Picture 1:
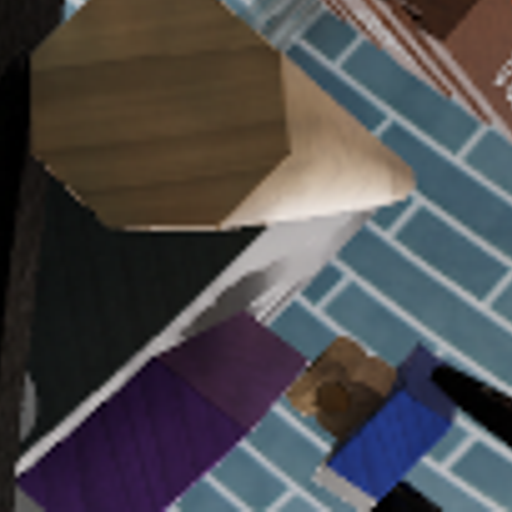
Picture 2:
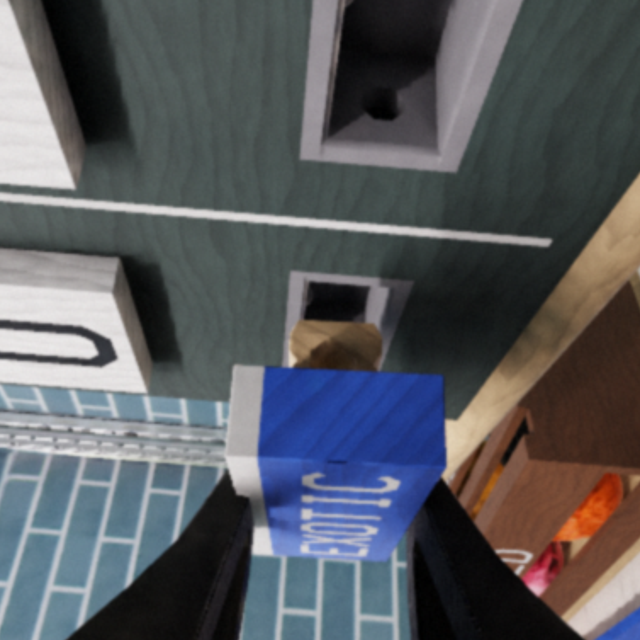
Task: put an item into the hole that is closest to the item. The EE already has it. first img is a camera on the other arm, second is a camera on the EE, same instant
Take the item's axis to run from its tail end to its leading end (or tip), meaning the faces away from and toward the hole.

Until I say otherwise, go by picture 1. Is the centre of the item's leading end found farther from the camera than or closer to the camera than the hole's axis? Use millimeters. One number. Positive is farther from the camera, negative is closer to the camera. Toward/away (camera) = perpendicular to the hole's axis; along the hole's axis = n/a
-17
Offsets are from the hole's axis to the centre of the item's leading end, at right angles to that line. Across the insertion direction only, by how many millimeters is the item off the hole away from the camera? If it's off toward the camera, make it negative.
-17 mm
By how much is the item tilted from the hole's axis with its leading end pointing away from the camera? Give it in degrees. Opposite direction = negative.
0
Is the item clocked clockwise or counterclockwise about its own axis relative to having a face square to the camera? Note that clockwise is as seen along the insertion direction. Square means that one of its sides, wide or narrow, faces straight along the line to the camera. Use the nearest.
Counterclockwise
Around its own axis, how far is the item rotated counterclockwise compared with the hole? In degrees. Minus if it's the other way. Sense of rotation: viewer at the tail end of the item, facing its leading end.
3
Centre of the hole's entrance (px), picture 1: (275, 308)
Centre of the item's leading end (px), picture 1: (313, 362)
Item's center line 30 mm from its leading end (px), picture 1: (401, 425)
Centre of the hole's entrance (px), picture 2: (339, 331)
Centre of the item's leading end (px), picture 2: (331, 364)
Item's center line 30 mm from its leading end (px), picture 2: (327, 493)
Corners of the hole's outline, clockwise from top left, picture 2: (306, 282), (393, 289), (365, 370), (295, 365)
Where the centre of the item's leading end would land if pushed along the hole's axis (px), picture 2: (335, 292)
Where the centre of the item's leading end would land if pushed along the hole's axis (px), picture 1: (259, 321)
